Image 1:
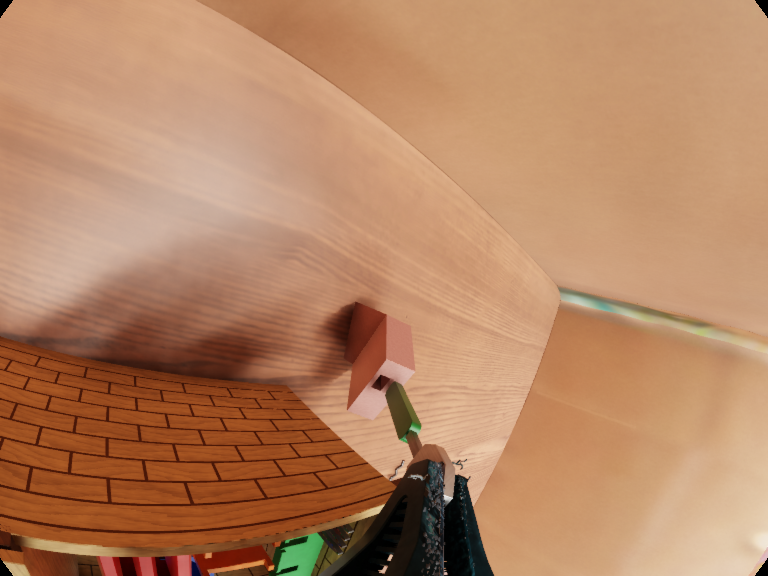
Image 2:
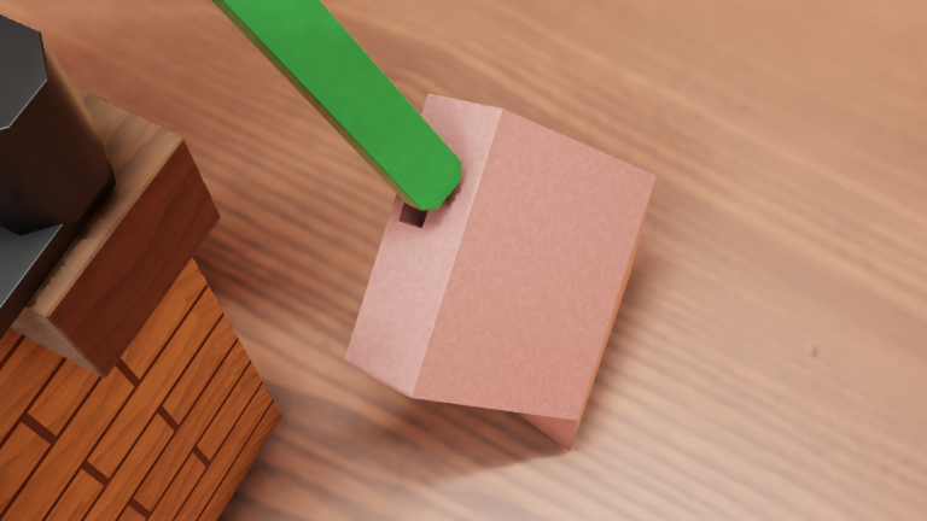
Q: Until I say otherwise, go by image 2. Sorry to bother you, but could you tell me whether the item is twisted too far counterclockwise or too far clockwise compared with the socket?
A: Clockwise
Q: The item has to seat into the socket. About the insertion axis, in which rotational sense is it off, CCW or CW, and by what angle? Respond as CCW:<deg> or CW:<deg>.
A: CW:5
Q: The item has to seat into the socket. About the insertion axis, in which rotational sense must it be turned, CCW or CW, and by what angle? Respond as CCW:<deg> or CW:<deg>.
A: CCW:5
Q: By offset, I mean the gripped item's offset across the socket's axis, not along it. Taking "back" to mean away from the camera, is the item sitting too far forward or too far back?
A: too far forward
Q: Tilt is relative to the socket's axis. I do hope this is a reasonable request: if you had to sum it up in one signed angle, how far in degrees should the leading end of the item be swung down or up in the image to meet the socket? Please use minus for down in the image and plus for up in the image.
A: +24°
